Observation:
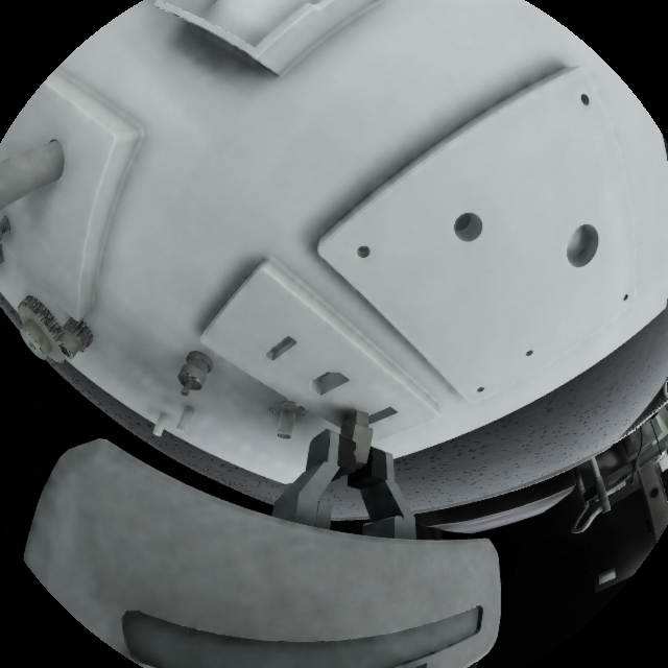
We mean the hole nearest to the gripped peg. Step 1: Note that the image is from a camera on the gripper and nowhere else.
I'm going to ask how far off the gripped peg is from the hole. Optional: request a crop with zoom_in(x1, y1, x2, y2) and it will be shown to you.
zoom_in(300, 370, 430, 500)
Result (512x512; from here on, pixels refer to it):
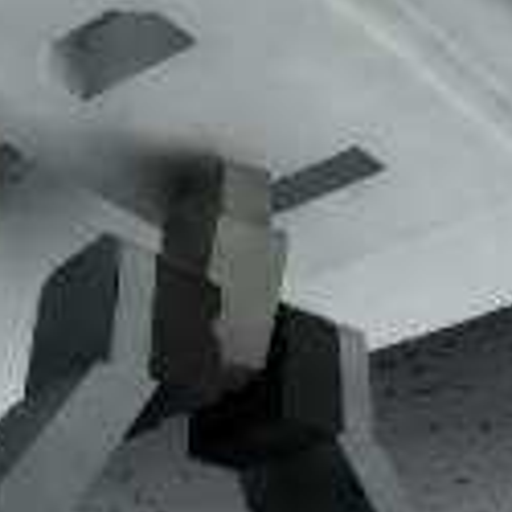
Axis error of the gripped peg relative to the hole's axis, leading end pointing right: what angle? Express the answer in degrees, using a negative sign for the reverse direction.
0
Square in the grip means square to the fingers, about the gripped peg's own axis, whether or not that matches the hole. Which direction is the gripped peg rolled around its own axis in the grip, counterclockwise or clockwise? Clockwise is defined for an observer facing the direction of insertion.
Counterclockwise
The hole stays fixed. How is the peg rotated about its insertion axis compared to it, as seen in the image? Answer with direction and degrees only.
counterclockwise 23 degrees
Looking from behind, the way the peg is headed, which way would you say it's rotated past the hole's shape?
Counterclockwise.
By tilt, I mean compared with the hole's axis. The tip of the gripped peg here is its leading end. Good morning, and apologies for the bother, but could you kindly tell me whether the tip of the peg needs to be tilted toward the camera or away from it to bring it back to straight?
Toward
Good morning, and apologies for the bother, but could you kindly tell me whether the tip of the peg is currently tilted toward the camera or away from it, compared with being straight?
Away
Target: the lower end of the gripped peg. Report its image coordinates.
[214, 199]
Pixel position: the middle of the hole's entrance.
[311, 183]
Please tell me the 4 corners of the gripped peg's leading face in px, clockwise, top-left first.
[223, 157], [270, 171], [206, 236], [161, 224]
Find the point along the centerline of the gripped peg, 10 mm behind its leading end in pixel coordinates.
[212, 264]
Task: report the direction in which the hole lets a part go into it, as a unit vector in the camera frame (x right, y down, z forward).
[0.07, -0.67, 0.74]
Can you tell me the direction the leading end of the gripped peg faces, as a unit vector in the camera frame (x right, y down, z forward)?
[0.07, -0.62, 0.78]
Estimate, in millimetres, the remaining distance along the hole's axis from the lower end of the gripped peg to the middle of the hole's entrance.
2.1 mm
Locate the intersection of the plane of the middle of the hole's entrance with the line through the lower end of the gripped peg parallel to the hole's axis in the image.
[214, 185]
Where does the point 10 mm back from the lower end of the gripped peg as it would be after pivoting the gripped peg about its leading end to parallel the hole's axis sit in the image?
[212, 266]
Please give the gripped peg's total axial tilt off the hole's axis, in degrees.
3
